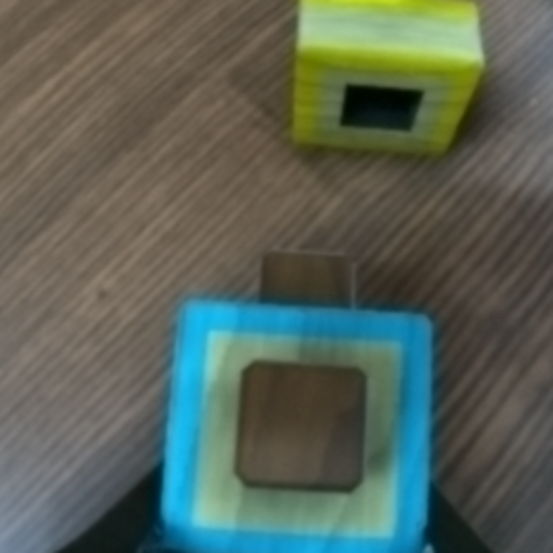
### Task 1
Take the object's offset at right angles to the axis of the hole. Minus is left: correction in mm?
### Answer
11.6 mm
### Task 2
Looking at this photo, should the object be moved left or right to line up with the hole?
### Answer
It should be moved right.
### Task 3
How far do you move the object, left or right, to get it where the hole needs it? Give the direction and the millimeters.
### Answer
11.6 mm right
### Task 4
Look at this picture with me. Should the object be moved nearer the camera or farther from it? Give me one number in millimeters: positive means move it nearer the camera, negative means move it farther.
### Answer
-7.2 mm
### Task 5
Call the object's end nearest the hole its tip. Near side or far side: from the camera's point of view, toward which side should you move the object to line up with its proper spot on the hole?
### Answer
Far side
